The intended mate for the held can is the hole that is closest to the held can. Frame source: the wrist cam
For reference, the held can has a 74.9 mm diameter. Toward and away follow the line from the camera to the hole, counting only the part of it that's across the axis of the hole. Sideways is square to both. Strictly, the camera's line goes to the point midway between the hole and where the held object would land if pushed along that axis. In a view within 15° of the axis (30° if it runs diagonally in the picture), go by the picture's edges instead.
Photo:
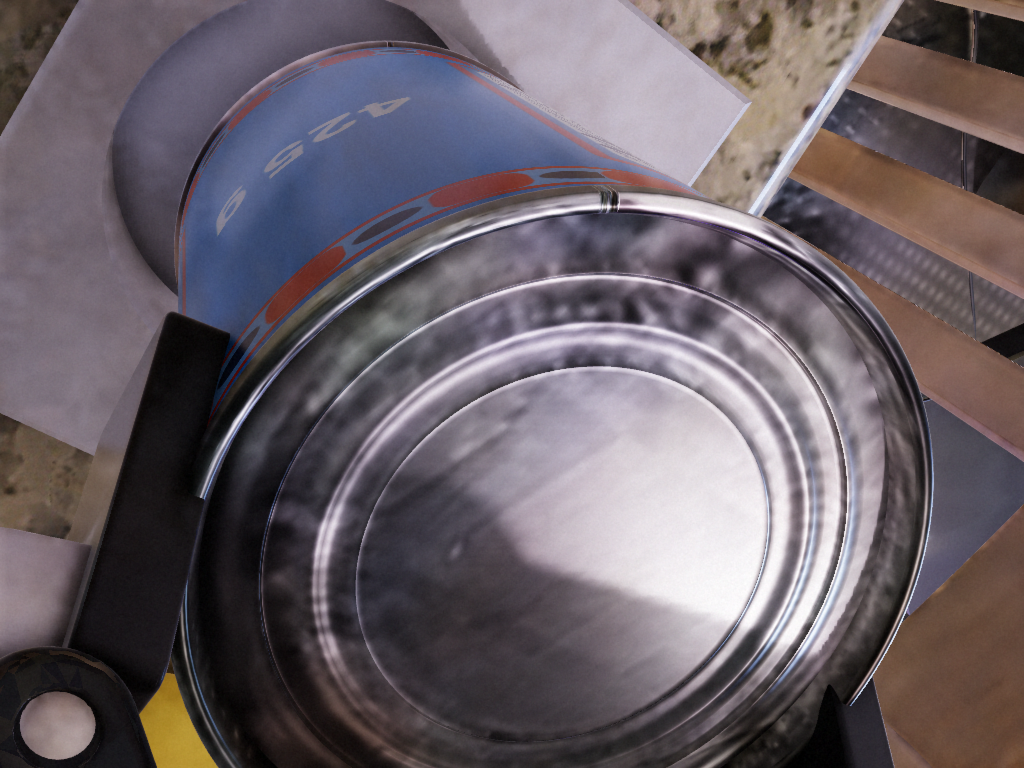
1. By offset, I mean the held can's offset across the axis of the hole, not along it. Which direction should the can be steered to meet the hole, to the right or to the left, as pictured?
It should be steered to the left.

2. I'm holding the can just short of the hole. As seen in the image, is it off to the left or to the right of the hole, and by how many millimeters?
To the right, 6.7 mm

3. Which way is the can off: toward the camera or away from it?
Away from the camera, 10.6 mm.

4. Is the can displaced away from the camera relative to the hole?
Yes

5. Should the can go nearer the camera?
Yes
